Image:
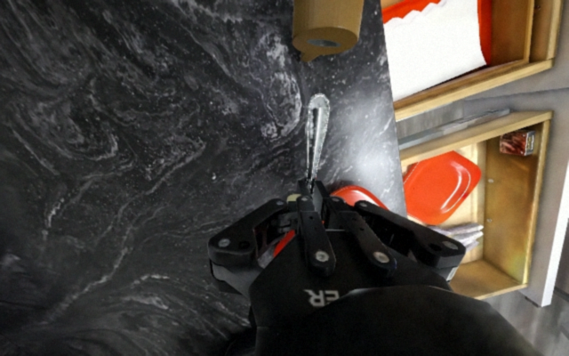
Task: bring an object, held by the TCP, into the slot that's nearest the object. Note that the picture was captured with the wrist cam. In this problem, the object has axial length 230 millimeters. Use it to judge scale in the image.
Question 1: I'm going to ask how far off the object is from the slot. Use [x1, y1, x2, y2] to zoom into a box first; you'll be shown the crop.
[220, 0, 410, 190]
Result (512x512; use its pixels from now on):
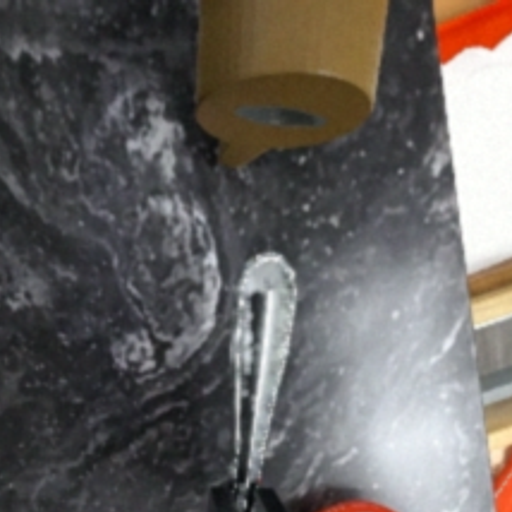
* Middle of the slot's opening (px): [281, 117]
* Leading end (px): [270, 251]
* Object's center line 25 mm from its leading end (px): [261, 339]
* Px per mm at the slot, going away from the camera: 1.6
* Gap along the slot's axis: 33 mm
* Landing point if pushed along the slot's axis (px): [282, 121]
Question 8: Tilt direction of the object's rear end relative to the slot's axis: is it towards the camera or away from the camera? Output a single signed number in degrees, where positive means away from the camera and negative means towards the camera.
3.3
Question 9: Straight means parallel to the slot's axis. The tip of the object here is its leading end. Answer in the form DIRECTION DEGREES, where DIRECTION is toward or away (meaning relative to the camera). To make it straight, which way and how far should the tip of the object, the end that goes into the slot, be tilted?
away 3.3
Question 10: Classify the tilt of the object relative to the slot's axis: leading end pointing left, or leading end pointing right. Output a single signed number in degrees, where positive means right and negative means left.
1.0
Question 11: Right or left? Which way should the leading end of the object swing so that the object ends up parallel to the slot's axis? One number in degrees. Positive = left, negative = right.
1.0
